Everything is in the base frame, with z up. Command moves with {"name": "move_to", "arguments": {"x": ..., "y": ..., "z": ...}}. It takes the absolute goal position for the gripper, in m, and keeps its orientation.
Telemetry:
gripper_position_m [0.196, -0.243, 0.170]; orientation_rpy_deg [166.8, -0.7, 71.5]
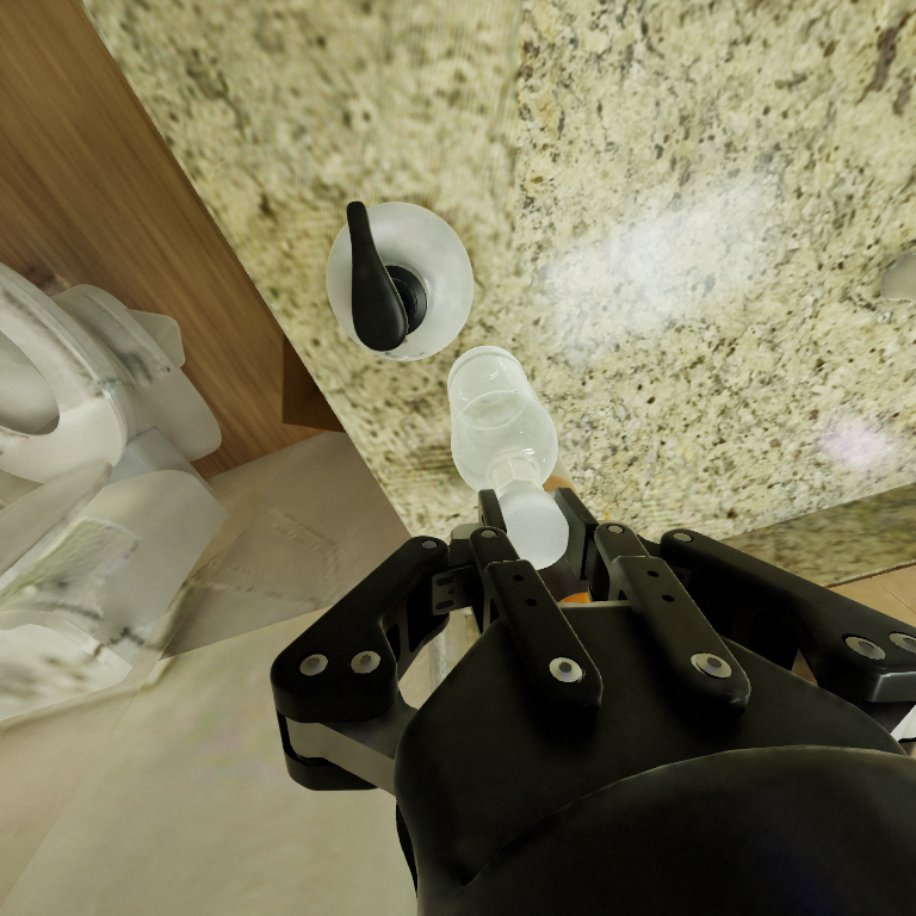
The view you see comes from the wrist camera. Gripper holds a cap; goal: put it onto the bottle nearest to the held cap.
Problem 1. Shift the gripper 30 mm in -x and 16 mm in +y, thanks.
{"name": "move_to", "arguments": {"x": 0.166, "y": -0.227, "z": 0.170}}
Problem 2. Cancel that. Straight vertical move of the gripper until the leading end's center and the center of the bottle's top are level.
{"name": "move_to", "arguments": {"x": 0.196, "y": -0.243, "z": 0.154}}
